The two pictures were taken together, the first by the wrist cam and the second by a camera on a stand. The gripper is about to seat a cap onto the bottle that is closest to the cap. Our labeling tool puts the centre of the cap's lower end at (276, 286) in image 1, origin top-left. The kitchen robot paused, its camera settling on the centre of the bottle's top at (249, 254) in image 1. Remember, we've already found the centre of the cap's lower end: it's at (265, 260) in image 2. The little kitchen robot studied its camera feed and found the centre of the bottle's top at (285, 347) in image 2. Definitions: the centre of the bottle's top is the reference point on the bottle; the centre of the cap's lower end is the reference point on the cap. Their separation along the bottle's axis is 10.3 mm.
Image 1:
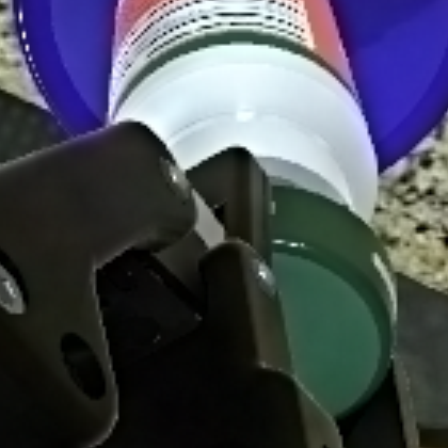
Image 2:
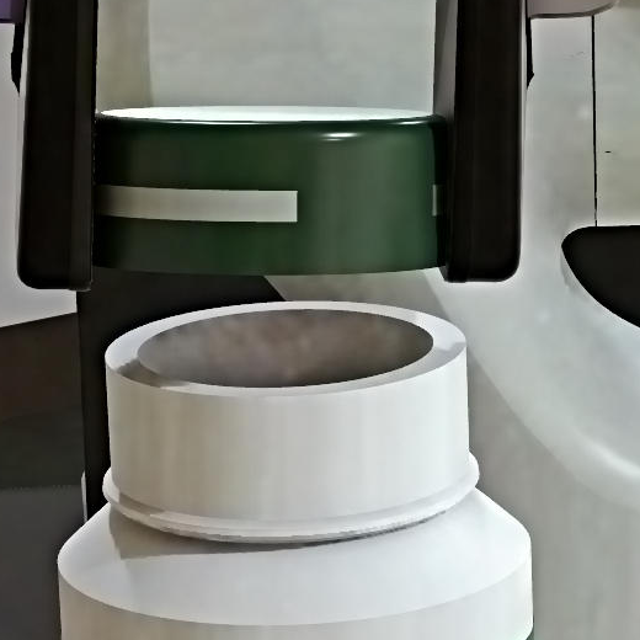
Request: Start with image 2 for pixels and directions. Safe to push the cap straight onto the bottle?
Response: No. Tilt the cap's tail end 3 degrees to the left and 10 degrees toward the viewer, pivoting on its leading end. Move the cap 1.6 mm to the right and 3.5 mm away from the viewer. Then guide it straight on.
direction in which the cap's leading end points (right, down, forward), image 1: [0.09, -0.54, 0.84]
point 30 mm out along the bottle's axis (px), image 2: (273, 65)
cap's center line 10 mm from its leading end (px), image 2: (266, 163)
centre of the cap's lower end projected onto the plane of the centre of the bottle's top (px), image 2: (269, 356)
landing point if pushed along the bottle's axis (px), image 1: (271, 252)
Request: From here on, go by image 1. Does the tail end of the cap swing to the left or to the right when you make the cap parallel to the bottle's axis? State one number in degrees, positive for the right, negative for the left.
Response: 10
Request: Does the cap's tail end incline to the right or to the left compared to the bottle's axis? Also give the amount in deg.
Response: left, 10 degrees
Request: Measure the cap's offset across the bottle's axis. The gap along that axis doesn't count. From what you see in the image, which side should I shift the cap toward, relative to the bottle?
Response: The left
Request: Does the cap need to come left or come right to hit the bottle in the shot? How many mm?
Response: Left, 3.8 mm
